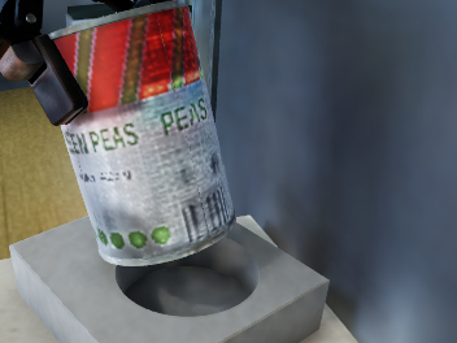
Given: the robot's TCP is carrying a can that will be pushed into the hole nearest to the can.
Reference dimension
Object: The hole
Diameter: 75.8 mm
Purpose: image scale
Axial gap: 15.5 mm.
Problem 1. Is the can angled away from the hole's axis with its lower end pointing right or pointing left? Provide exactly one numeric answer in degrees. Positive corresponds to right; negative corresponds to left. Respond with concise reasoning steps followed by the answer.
Lower end at (167, 231)
50 mm back along its center line: (142, 141)
If it were straight, that would be at (166, 143)
The difference has a component of 24.7 px left
At about 2.05 px/mm, that's 24.7 / 2.05 = 12.0 mm
Its tail end leans asin(12.0 / 50) = 14° that way, so its lower end points right
So: 14

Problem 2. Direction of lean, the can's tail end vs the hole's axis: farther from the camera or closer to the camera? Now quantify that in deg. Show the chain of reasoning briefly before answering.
If it were straight, the can would be seen about 58° from end-on
It's seen about 68° from end-on
Its tail end leans 68 - 58 = 10° farther from the camera, so its lower end points closer to the camera
So: 10° farther

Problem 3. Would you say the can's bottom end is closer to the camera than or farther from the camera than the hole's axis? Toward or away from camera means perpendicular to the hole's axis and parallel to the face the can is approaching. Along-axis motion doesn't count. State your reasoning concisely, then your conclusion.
Lower end at (167, 231), hole at (187, 269)
Gap along the axis ≈ 15.5 mm
Pushed straight in, it lands at (167, 255)
Its miss has a component of 13.6 px farther from the camera
Scale that way ≈ 1.08 px/mm
Offset = 13.6 / 1.08 = 12.6 mm
So: Farther

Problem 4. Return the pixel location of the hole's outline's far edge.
(186, 230)

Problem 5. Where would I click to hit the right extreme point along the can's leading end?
(236, 215)

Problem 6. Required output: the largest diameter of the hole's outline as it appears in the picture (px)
144

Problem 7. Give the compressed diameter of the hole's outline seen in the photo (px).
85

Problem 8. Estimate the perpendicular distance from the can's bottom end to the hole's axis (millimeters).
16.5
